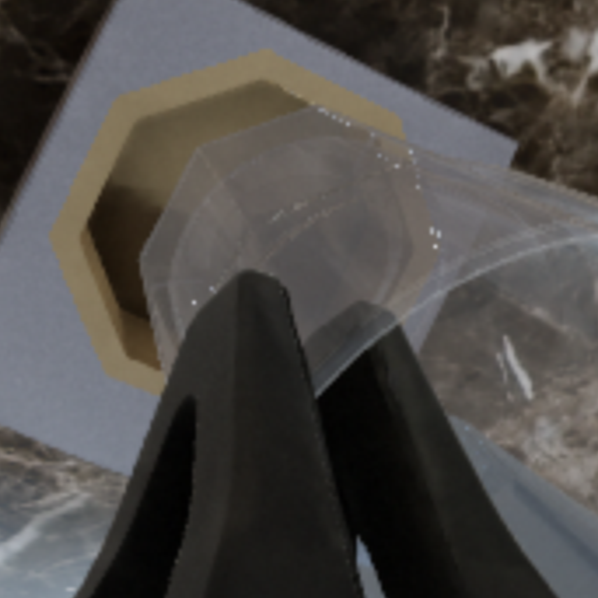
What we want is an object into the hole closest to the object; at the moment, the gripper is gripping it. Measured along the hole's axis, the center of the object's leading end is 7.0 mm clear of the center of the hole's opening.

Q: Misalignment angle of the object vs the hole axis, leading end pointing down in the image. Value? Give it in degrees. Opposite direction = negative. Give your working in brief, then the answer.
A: Leading end at (297, 256)
50 mm back along its center line: (399, 371)
If it were straight, that would be at (371, 336)
The difference has a component of 40.3 px down in the image
At about 5.6 px/mm, that's 40.3 / 5.6 = 7.2 mm
Its tail end leans asin(7.2 / 50) = 8° that way, so its leading end points up in the image
So: -8
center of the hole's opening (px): (252, 247)
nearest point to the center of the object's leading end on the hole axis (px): (258, 256)
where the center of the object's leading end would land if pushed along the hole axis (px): (290, 247)
